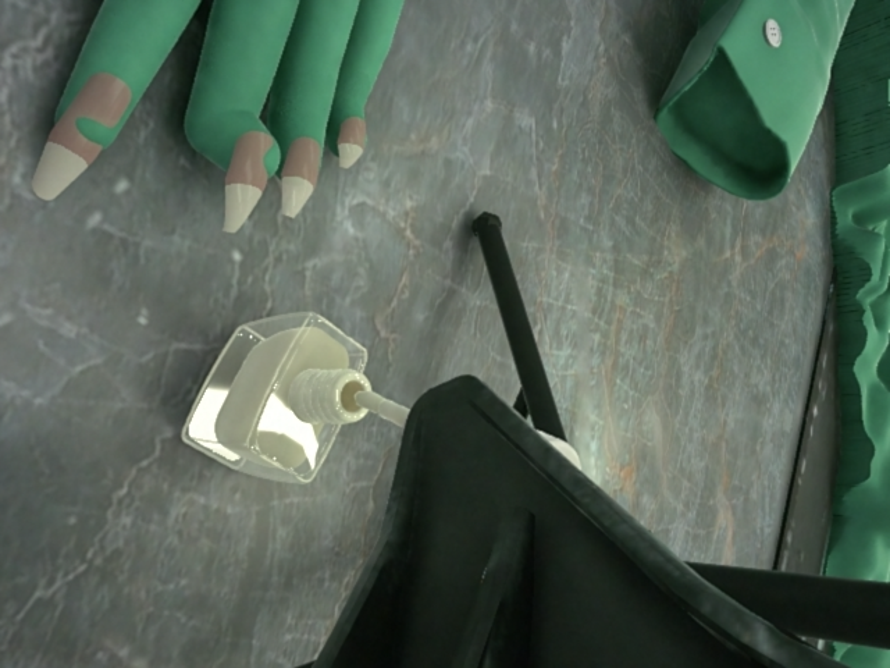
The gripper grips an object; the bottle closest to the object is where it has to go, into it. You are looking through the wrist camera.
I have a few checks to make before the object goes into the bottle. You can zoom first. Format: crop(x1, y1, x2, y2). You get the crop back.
crop(310, 330, 450, 470)
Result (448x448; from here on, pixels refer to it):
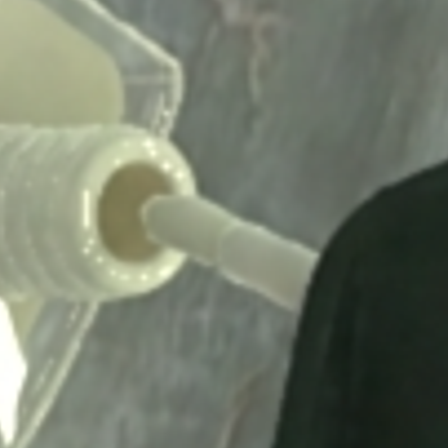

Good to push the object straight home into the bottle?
Not yet. Swing the object's rear end 15.1° toward the top of the picture and 8.8° further from the camera, pivoting on its leading end. Then push it straight in.
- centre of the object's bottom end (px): [156, 209]
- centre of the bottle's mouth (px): [138, 213]
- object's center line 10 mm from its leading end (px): [238, 249]
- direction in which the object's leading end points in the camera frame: [-0.59, -0.20, 0.78]
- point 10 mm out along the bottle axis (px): [240, 211]
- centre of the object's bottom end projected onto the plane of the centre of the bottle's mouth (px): [133, 209]
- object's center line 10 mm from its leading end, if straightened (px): [260, 207]
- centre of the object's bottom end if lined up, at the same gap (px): [161, 212]
